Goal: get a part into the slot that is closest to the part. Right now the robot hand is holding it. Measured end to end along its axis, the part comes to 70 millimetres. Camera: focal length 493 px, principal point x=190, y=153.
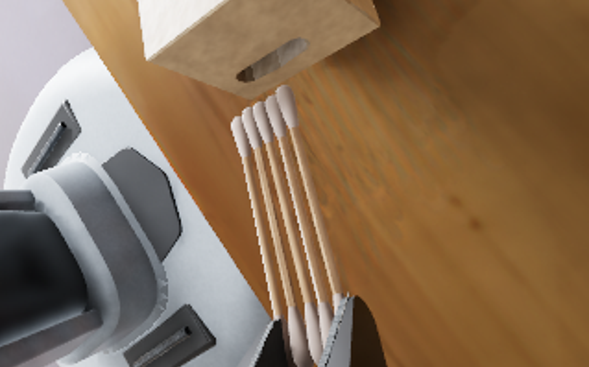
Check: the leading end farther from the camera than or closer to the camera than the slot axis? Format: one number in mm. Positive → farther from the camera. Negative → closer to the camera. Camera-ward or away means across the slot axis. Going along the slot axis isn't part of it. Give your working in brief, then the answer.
Leading end at x=260, y=100, slot at x=272, y=62
Gap along the axis ≈ 12.6 mm
Pushed straight in, it lands at x=251, y=62
Its miss has a component of 4.9 px closer to the camera
Scale that way ≈ 1.78 px/mm
Offset = 4.9 / 1.78 = 2.8 mm
=> -2.8

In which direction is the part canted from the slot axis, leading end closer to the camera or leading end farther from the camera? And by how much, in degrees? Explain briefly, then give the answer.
If it were straight, the part would be seen about 64° from end-on
It's seen about 57° from end-on
Its back end leans 64 - 57 = 7° closer to the camera, so its leading end points farther from the camera
=> farther, 7°
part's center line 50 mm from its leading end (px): x=302, y=278
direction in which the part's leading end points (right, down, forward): [-0.12, -0.87, 0.48]
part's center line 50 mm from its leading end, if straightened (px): x=302, y=282
